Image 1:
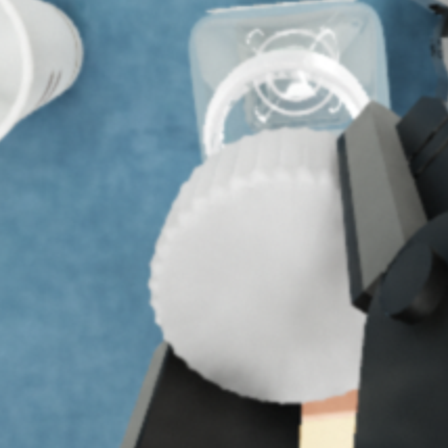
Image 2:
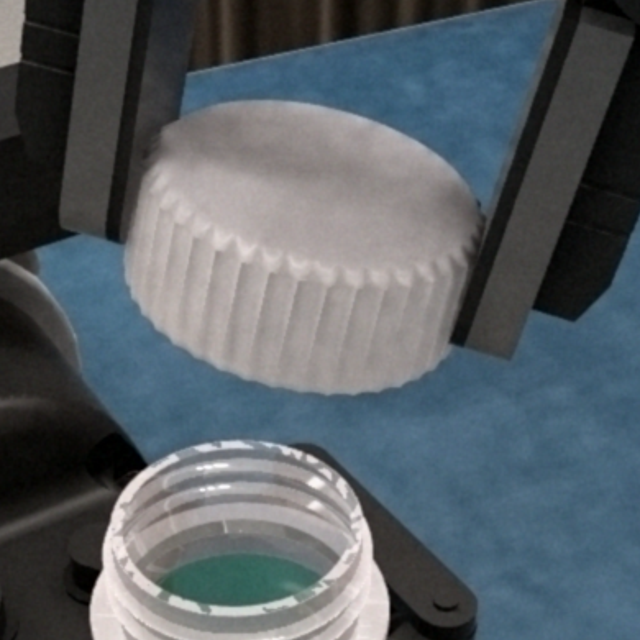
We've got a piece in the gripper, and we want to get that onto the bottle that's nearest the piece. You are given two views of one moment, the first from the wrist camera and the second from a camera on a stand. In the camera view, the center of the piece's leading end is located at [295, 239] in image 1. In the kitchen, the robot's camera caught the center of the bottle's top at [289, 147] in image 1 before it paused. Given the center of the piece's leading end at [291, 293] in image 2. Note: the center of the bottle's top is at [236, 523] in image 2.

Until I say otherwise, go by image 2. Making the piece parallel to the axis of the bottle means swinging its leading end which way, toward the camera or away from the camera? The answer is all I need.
away

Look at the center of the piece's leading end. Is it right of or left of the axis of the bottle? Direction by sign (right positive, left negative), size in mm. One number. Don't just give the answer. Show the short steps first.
Leading end at [291, 293], bottle at [236, 523]
Gap along the axis ≈ 30.0 mm
Pushed straight on, it lands at [291, 497]
Its miss has a component of 55.5 px right
Scale that way ≈ 8.32 px/mm
Offset = 55.5 / 8.32 = 6.7 mm
Final answer: 6.7

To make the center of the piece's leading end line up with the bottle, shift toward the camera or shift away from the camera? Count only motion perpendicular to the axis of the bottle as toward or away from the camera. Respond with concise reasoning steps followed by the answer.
Leading end at [291, 293], bottle at [236, 523]
Gap along the axis ≈ 30.0 mm
Pushed straight on, it lands at [291, 497]
Its miss has a component of 25.5 px away from the camera
Scale that way ≈ 5.72 px/mm
Offset = 25.5 / 5.72 = 4.5 mm
Final answer: toward
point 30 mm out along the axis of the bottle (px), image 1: [285, 187]
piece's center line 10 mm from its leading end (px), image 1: [293, 280]
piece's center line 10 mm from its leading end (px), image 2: [311, 212]
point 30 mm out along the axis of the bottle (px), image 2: [229, 320]
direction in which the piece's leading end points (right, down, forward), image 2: [-0.18, 0.73, 0.65]
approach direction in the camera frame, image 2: [0.02, 0.70, 0.71]
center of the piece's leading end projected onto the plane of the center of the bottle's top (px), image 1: [297, 187]
